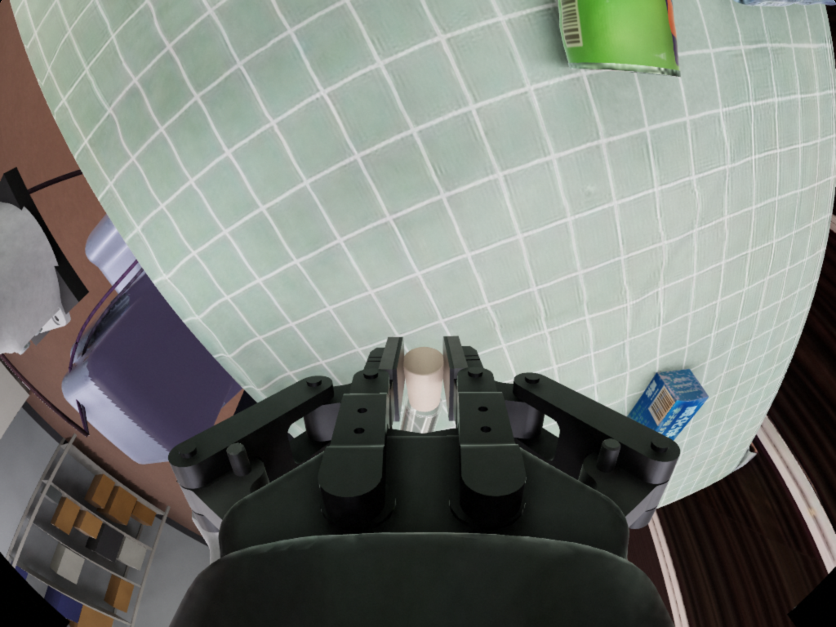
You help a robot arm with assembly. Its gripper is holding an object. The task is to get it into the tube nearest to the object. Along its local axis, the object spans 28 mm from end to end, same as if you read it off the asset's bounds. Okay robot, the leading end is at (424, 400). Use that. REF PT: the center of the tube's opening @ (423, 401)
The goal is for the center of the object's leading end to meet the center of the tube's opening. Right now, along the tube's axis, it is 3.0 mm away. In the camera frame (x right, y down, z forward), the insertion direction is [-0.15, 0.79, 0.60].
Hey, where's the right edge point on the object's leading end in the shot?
(440, 402)
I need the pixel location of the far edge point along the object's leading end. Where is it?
(427, 389)
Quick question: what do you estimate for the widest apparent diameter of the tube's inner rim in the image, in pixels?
34 px
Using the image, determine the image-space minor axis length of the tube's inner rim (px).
26 px
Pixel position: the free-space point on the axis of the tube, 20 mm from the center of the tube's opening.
(430, 375)
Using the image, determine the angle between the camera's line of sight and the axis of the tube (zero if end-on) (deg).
39.7°
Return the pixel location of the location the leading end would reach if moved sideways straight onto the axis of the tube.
(424, 397)
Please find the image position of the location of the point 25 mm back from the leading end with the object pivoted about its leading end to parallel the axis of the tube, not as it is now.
(433, 365)
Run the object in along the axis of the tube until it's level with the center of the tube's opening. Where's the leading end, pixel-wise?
(423, 404)
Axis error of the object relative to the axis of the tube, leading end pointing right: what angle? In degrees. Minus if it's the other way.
10.1
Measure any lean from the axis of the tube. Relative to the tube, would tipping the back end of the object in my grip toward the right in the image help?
Yes
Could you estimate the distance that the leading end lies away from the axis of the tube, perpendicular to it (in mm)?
2 mm
